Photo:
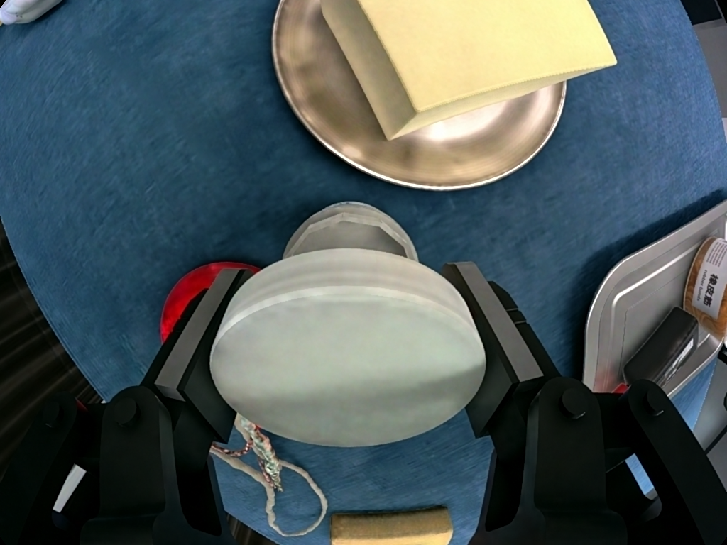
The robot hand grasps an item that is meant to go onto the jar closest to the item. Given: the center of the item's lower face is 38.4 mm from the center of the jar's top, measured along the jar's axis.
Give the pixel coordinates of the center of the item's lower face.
[347, 354]
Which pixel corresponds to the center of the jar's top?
[349, 287]
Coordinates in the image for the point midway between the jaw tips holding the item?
[348, 300]
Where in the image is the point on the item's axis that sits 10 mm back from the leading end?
[348, 395]
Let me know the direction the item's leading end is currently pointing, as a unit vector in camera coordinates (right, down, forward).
[-0.04, -0.60, 0.80]
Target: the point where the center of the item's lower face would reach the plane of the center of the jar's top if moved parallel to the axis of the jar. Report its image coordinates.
[348, 288]
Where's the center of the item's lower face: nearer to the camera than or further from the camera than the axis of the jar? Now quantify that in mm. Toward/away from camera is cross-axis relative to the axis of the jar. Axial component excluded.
0 mm
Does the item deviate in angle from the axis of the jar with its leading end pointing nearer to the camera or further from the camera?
nearer
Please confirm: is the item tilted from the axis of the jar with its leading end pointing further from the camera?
no
